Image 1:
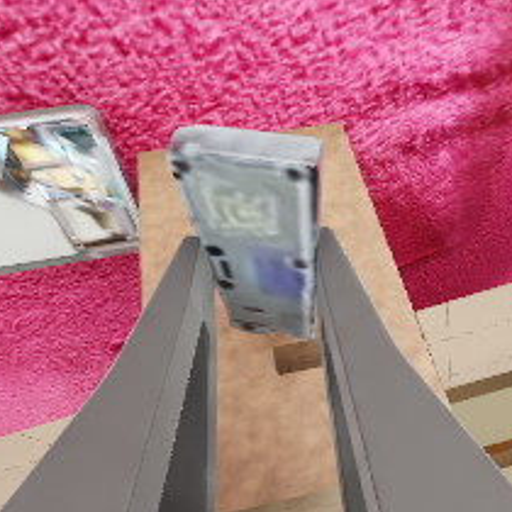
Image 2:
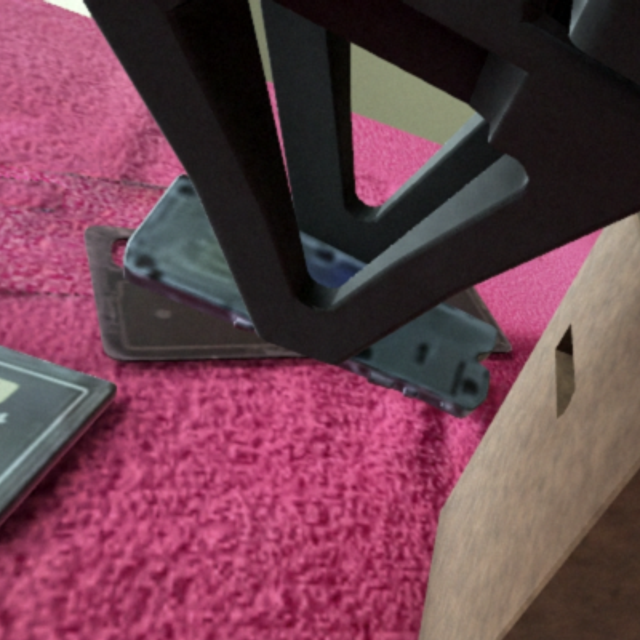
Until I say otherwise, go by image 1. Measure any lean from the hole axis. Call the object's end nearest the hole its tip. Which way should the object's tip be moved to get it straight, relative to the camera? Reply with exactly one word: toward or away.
toward
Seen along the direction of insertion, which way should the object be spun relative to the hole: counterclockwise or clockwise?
It should be spun counterclockwise.
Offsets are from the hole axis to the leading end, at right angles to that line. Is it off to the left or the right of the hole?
left
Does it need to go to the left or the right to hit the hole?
right
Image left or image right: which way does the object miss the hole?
Image left
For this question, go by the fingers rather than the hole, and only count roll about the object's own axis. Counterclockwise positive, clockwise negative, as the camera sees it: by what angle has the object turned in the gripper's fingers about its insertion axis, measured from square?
-14°
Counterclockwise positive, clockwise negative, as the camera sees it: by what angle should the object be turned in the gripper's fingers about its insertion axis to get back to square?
14°
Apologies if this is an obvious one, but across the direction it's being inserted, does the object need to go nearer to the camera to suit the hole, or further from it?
further
